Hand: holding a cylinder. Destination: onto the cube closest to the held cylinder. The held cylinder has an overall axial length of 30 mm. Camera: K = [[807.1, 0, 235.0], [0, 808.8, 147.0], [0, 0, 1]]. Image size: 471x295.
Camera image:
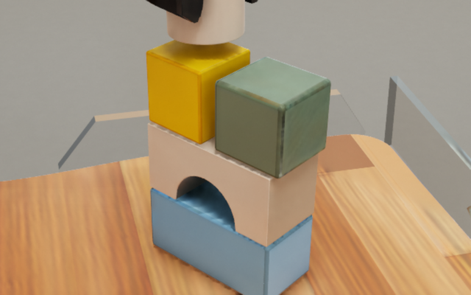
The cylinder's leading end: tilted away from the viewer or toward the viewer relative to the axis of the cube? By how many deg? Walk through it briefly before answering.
If it were straight, the cylinder would be seen about 68° from end-on
It's seen about 70° from end-on
Its top leans 70 - 68 = 2° away from the viewer, so its leading end points toward the viewer
Final answer: 2° toward

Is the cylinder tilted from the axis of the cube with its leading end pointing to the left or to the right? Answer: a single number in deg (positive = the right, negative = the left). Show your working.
Leading end at (206, 31)
10 mm back along its center line: (205, 5)
If it were straight, that would be at (205, 6)
The difference has a component of 0.4 px to the left
At about 2.75 px/mm, that's 0.4 / 2.75 = 0.1 mm
Its top leans asin(0.1 / 10) = 1° that way, so its leading end points to the right
Final answer: +1

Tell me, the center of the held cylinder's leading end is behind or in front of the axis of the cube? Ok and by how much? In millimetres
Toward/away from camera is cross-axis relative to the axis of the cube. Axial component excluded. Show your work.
Leading end at (206, 31), cube at (198, 49)
Gap along the axis ≈ 5.7 mm
Pushed straight on, it lands at (206, 46)
Its miss has a component of 3.3 px away from the viewer
Scale that way ≈ 1.07 px/mm
Offset = 3.3 / 1.07 = 3.1 mm
Final answer: 3.1 mm behind
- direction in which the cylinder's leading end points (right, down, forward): [0.00, 0.89, 0.46]
